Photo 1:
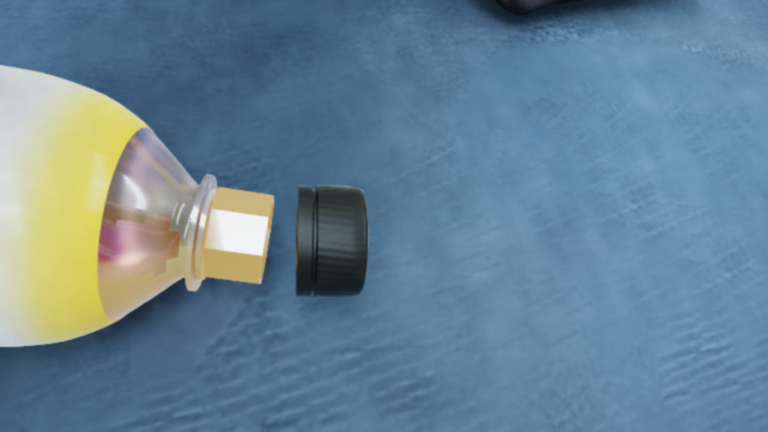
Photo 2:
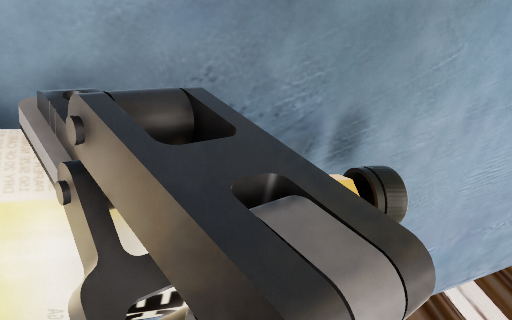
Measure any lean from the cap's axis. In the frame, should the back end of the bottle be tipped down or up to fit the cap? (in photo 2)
down
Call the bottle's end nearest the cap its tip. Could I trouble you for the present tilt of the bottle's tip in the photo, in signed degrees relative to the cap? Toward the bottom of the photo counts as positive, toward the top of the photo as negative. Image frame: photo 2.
+2.2°
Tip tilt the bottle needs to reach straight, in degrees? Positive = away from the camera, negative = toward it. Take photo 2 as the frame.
-6.9°
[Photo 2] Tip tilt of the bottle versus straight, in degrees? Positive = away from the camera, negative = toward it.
+6.9°
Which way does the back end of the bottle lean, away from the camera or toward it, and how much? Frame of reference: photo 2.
Toward the camera, 6.9 degrees.
